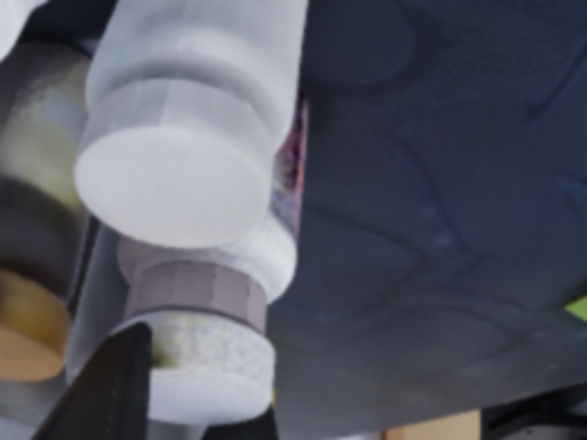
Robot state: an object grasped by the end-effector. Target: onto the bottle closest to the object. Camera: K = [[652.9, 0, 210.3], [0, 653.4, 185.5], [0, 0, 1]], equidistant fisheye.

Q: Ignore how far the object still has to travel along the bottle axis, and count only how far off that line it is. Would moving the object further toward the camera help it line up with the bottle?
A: Yes

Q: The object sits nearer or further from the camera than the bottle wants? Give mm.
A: Further, 2.0 mm.

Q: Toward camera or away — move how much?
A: 2.0 mm toward the camera.
